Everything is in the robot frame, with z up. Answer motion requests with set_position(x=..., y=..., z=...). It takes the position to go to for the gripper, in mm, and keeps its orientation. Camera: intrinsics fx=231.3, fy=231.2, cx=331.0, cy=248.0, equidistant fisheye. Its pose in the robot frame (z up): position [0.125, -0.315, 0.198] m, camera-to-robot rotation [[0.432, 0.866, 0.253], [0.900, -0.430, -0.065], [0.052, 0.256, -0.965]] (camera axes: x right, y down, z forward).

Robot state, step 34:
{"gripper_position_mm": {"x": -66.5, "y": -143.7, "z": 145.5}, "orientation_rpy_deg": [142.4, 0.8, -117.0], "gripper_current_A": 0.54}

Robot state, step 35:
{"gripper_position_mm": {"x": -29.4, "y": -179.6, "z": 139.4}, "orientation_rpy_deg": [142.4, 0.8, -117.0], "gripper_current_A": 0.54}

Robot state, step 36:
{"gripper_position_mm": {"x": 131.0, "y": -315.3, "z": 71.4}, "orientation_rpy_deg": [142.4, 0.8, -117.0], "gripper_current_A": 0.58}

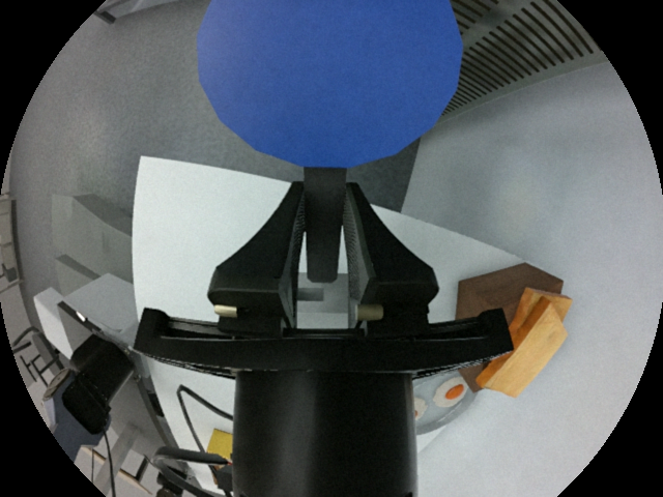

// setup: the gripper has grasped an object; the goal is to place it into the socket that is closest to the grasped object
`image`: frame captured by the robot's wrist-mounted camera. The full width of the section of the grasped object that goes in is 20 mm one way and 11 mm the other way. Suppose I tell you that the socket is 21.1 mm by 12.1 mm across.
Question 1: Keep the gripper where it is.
set_position(x=131.0, y=-315.3, z=71.4)
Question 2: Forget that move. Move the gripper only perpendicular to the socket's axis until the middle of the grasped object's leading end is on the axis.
set_position(x=127.9, y=-323.1, z=73.0)
